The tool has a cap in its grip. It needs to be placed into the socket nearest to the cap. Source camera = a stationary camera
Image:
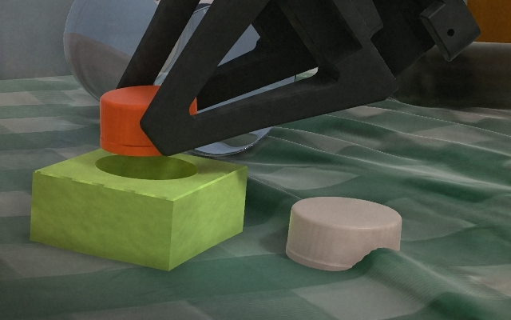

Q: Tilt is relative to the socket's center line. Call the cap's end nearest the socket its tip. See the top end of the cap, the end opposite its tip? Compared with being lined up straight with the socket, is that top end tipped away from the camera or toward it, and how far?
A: Toward the camera, 2 degrees.

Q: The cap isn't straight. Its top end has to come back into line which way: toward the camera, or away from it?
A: away

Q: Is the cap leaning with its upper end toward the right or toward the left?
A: Its upper end is leaning toward the left.
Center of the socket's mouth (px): (146, 166)
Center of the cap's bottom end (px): (149, 143)
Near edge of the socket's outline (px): (146, 179)
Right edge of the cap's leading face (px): (199, 141)
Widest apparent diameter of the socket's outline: 103 px
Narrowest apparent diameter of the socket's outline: 25 px
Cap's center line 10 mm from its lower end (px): (148, 113)
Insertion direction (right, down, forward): [-0.08, 0.97, 0.23]
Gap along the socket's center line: 0.81 cm
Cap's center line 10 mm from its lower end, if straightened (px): (151, 113)
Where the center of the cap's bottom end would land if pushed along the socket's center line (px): (148, 166)
